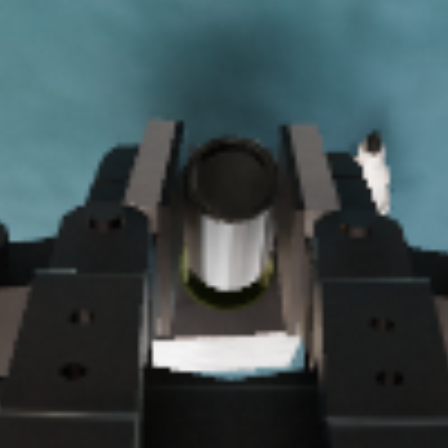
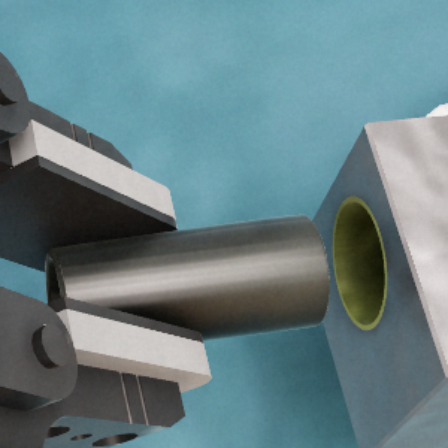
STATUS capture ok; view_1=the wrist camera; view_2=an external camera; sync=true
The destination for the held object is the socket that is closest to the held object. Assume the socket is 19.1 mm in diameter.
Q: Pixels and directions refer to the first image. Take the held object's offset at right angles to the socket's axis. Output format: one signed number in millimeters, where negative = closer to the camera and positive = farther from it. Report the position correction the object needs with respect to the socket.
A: -1

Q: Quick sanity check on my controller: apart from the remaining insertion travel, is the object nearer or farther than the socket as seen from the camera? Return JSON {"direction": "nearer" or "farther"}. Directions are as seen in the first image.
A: {"direction": "farther"}

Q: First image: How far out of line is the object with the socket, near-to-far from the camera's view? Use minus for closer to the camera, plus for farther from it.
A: +1 mm
